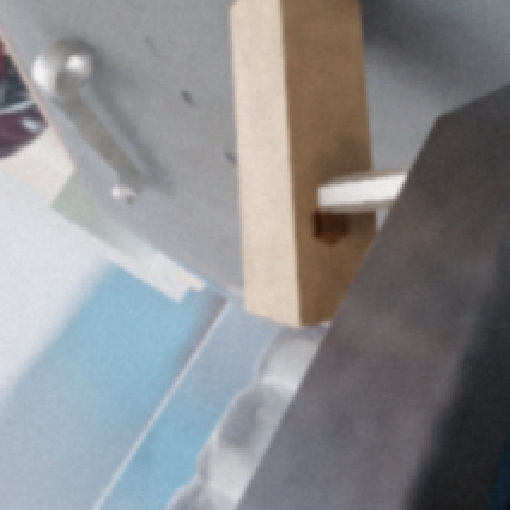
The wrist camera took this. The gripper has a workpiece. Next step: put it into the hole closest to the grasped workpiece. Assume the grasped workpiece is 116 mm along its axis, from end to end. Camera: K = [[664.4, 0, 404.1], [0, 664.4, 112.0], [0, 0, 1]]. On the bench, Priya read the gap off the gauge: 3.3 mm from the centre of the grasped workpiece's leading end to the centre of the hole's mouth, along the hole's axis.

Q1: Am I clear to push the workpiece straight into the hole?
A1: No. Move the workpiece 5.6 mm down in the image and 0.8 mm away from the camera. Then push it straight in.
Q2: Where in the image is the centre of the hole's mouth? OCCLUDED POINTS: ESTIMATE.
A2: [331, 223]
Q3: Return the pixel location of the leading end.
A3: [333, 195]
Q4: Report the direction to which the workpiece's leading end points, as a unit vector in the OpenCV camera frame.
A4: [-0.50, 0.17, 0.85]
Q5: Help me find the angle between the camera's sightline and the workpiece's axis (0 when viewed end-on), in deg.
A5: 24 degrees
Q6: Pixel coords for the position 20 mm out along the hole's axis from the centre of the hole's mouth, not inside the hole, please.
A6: [376, 222]
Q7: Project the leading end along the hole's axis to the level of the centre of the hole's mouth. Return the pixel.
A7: [326, 196]
